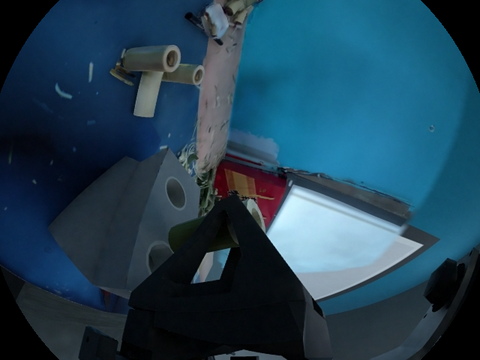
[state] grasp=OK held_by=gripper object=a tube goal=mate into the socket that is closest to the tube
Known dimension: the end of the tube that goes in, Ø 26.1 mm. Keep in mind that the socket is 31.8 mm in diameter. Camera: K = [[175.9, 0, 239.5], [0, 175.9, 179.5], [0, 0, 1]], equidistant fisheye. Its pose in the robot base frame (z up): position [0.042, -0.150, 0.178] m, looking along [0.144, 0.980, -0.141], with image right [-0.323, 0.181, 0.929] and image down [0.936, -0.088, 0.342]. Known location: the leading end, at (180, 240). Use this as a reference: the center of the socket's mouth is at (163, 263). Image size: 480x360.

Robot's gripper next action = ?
Tilt the tube's back end 8° away from the camera, pivoting on its leading end. Shift the tube 15 mm down in the image and 9 mm toward the camera. Then slide it straight in.
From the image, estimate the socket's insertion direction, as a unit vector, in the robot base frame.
[0.63, 0.00, -0.78]
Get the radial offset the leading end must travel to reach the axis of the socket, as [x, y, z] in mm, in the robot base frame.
[8.6, -13.3, 6.9]
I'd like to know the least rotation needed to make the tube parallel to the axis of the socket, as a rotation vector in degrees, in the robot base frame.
[-6, 3, -5]
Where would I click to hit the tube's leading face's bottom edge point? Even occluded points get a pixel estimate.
(184, 257)
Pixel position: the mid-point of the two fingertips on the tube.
(238, 213)
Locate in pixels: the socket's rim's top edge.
(159, 243)
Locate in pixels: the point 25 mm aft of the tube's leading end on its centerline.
(205, 234)
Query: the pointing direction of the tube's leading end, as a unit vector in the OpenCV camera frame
[-0.87, 0.36, 0.32]
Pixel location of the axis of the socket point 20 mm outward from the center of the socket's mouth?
(183, 260)
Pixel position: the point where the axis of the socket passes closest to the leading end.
(178, 261)
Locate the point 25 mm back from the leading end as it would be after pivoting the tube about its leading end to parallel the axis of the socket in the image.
(208, 234)
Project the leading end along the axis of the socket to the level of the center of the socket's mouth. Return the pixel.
(166, 243)
